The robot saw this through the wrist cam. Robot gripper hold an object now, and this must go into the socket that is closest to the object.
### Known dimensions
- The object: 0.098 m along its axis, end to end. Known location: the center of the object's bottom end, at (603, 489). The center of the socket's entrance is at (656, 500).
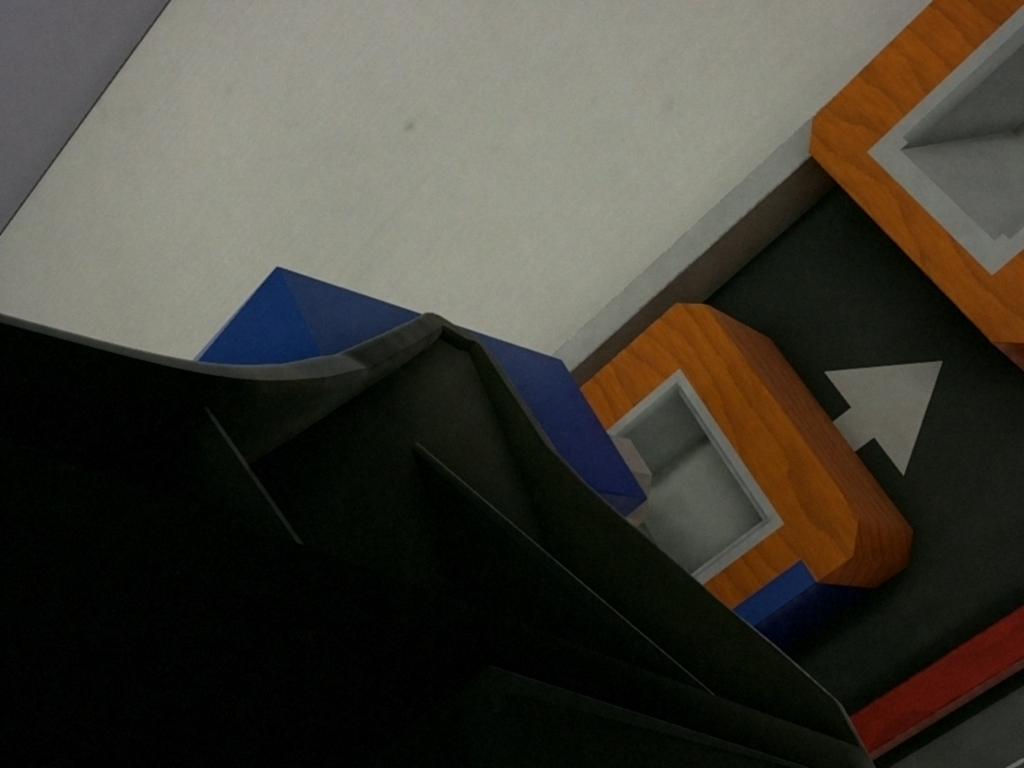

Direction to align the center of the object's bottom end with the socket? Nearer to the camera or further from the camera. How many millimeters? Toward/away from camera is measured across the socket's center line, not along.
nearer, 2 mm
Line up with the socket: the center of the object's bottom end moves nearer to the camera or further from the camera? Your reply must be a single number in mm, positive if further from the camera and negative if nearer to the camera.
-2
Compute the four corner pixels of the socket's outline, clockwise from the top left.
(561, 483), (676, 385), (766, 520), (636, 618)
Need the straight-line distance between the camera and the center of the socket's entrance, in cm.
21.4 cm
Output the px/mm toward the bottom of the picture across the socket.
5.1
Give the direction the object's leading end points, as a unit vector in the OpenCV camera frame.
[0.58, 0.16, 0.80]
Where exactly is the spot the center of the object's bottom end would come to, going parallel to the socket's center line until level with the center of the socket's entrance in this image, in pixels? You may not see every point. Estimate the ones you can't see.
(646, 498)
